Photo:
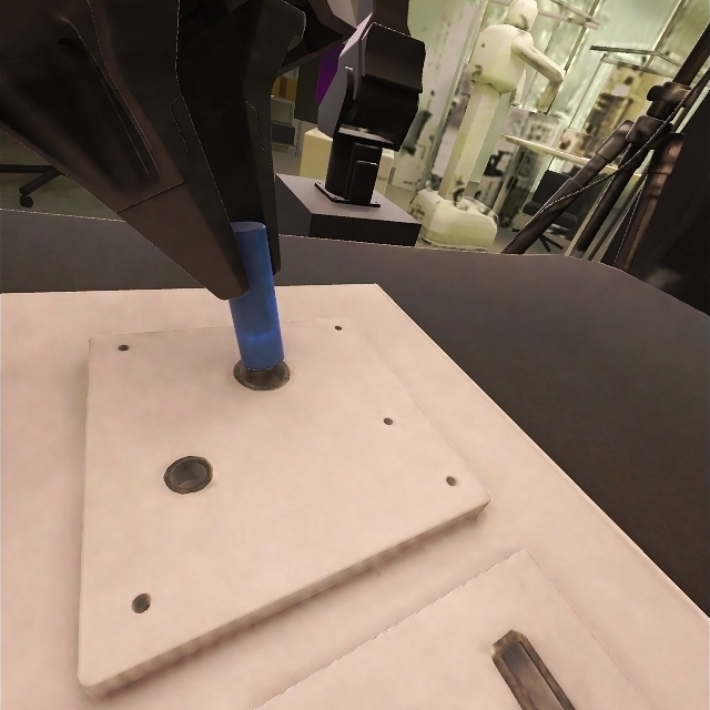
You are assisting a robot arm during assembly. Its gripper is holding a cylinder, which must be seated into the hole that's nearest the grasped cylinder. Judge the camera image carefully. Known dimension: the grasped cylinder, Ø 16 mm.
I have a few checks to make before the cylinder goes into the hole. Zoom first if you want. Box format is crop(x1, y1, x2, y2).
crop(130, 170, 400, 440)
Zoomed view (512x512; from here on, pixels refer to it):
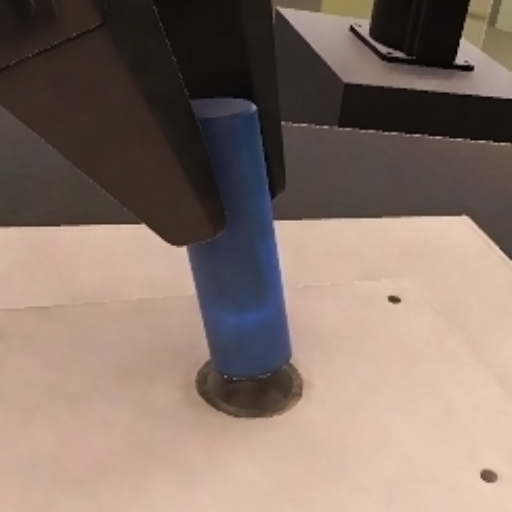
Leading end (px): x=253, y=358
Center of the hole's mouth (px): x=251, y=381
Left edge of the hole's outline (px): x=208, y=377
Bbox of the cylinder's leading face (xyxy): [212, 338, 292, 380]
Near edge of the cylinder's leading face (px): x=249, y=380
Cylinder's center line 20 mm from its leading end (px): x=236, y=268
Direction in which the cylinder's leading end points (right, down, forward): [0.02, 0.85, 0.53]
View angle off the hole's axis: 49°
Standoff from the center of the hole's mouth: 6.0 mm
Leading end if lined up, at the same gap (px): x=253, y=359
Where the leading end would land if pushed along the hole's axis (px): x=250, y=381

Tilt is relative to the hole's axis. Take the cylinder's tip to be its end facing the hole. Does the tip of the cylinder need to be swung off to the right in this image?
No.

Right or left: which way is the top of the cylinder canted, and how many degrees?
Left, 14 degrees

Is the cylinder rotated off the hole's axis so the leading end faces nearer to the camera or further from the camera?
Nearer

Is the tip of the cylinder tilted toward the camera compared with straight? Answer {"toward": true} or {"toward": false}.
{"toward": true}
